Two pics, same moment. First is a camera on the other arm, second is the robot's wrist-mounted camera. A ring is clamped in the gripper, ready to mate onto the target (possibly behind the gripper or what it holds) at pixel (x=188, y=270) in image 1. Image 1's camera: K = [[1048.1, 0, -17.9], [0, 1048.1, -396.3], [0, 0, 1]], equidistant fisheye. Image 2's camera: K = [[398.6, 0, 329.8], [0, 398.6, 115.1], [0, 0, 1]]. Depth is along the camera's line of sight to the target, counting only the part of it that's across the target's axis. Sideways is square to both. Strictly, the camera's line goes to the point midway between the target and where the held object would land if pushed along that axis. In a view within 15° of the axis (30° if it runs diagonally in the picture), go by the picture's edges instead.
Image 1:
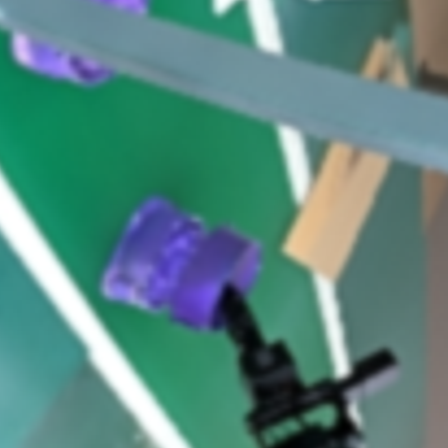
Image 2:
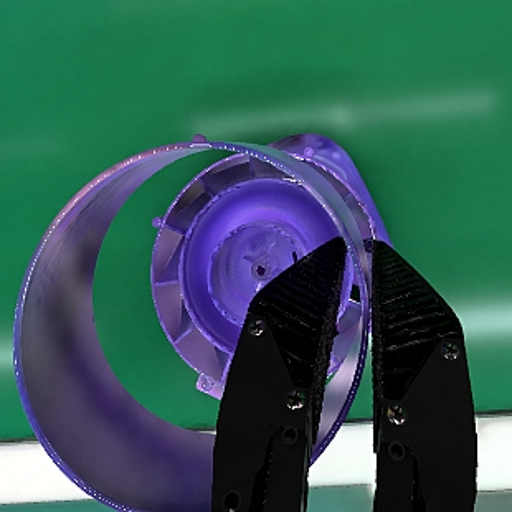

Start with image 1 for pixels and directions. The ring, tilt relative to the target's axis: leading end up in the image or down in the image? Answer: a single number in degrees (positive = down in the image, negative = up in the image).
-1.1
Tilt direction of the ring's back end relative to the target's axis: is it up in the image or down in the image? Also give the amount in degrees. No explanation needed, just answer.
1.1 degrees down
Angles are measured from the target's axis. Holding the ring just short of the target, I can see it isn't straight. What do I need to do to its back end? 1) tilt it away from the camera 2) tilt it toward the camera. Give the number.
2
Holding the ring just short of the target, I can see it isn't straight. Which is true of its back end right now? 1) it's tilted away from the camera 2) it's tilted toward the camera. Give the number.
1
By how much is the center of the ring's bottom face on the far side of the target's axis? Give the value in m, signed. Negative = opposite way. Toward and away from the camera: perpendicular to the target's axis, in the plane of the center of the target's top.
-0.0074
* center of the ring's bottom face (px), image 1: [200, 272]
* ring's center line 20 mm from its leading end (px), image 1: [215, 278]
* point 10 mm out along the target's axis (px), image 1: [195, 273]
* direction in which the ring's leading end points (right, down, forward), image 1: [-0.76, -0.11, 0.64]
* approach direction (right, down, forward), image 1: [-0.74, -0.05, 0.67]
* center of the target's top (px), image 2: [256, 274]
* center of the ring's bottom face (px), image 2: [228, 282]
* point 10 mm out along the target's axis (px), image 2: [250, 279]
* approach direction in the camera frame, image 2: [0.06, 0.16, 0.98]
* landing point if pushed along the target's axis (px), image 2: [239, 273]
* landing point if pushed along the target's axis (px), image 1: [187, 267]
